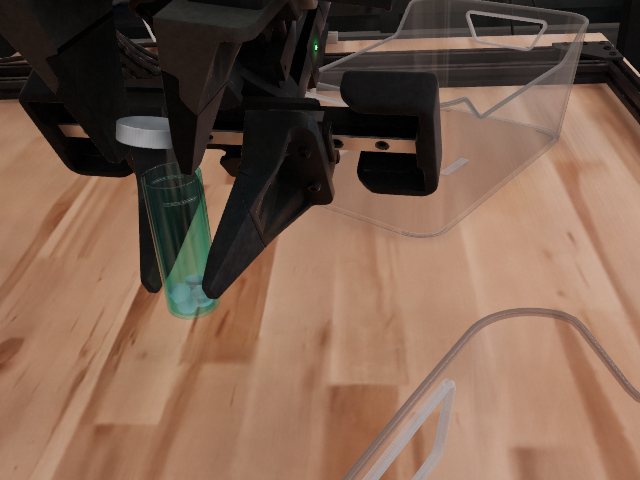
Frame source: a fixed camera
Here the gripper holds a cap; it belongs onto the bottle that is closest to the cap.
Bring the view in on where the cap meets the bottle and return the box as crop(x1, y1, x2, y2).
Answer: crop(90, 90, 230, 230)
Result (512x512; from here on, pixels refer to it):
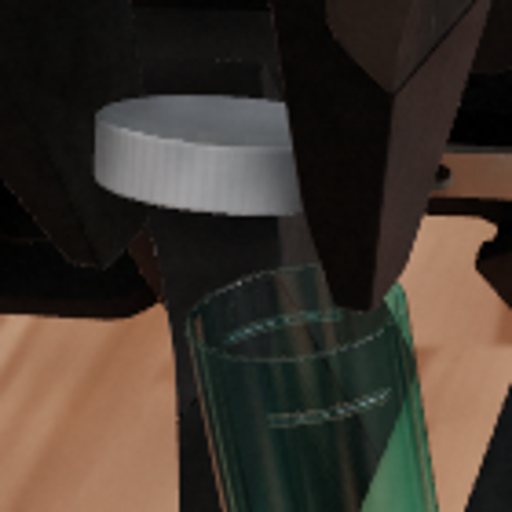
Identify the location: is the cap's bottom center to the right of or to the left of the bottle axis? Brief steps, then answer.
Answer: Bottom at (229, 185), bottle at (295, 309)
Gap along the axis ≈ 14.1 mm
Pushed straight on, it lands at (252, 311)
Its miss has a component of 43.4 px to the left
Scale that way ≈ 9.88 px/mm
Offset = 43.4 / 9.88 = 4.4 mm
Answer: left
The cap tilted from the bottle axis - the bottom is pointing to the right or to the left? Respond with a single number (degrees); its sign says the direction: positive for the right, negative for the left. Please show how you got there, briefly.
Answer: Bottom at (229, 185)
10 mm back along its center line: (233, 86)
If it were straight, that would be at (213, 91)
The difference has a component of 20.7 px to the right
At about 10.31 px/mm, that's 20.7 / 10.31 = 2.0 mm
Its rear end leans asin(2.0 / 10) = 12° that way, so its bottom points to the left
Answer: -12
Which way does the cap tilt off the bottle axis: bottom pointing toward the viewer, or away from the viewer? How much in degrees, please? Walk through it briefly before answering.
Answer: If it were straight, the cap would be seen about 68° from end-on
It's seen about 78° from end-on
Its rear end leans 78 - 68 = 10° away from the viewer, so its bottom points toward the viewer
Answer: 10° toward
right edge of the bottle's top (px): (406, 292)
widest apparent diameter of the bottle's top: 225 px
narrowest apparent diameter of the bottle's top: 94 px
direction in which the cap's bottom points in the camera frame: [-0.11, 0.94, 0.32]
